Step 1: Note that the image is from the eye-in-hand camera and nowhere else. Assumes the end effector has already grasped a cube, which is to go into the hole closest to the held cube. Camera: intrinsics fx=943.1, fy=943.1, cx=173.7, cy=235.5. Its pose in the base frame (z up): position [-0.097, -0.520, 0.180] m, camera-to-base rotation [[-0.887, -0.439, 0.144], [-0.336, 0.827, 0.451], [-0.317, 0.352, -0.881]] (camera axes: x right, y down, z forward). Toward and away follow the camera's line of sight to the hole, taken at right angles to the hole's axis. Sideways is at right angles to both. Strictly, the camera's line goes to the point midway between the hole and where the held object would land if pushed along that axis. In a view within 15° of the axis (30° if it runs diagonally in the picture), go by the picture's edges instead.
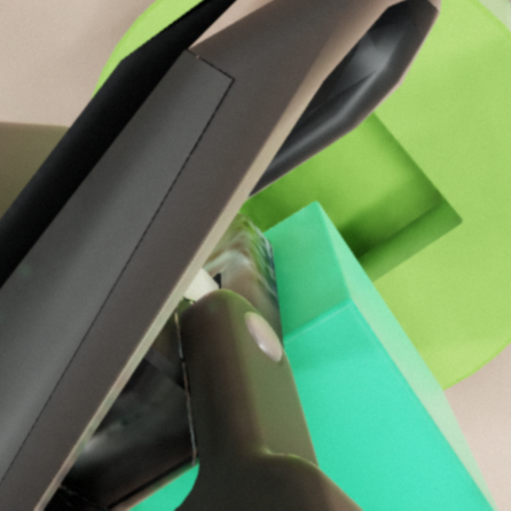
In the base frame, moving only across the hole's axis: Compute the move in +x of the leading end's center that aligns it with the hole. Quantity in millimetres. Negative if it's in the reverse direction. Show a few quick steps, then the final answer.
Move right ≈ -7.6 mm, along [-1.00, 0.04, 0.00]
Move away from the camera ≈ -13.2 mm, along [0.04, 1.00, 0.00]
x: -7.6 × -1.0 + -13.2 × 0.04 = 7.1 mm
Answer: 7.1
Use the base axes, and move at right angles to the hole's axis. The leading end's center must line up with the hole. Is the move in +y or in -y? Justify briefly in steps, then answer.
Move right ≈ -7.6 mm, along [-1.00, 0.04, 0.00]
Move away from the camera ≈ -13.2 mm, along [0.04, 1.00, 0.00]
y: -7.6 × 0.04 + -13.2 × 1.0 = -13.5 mm
Answer: -y
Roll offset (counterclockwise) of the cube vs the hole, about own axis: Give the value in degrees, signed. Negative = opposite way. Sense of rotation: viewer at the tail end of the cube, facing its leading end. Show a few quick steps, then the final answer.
Across its leading end, its midline runs from x=178, y=414 to x=381, y=296
Matched to the hole, that would run from x=189, y=426 to x=371, y=283
So it's rolled about 8° clockwise
Answer: -8
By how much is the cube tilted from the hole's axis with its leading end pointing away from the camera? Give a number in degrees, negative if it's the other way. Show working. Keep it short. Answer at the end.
Leading end at x=277, y=357
10 mm back along its center line: x=281, y=390
If it were straight, that would be at x=261, y=391
The difference has a component of 9.0 px toward the camera
At about 6.14 px/mm, that's 9.0 / 6.14 = 1.5 mm
Its tail end leans asin(1.5 / 10) = 9° that way, so its leading end points away from the camera
Answer: 9
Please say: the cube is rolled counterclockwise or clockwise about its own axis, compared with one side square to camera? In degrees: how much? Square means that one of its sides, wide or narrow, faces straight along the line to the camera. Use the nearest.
counterclockwise, 26 degrees
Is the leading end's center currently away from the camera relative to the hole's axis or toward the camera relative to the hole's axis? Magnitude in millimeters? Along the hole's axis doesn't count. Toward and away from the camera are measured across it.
away, 13.2 mm
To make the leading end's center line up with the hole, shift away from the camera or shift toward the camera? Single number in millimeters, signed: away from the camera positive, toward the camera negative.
-13.2
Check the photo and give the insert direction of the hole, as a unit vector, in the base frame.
[0.00, 0.00, -1.00]
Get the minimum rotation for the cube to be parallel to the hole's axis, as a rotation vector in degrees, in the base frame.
[-8, 14, 0]
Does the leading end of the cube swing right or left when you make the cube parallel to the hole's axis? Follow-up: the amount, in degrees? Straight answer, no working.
right, 14 degrees
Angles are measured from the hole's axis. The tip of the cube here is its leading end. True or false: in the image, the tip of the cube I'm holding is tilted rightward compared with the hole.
False
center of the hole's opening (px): x=305, y=199
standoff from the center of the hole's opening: 27.5 mm
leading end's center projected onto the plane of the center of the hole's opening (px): x=312, y=283
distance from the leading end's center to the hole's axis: 15.2 mm
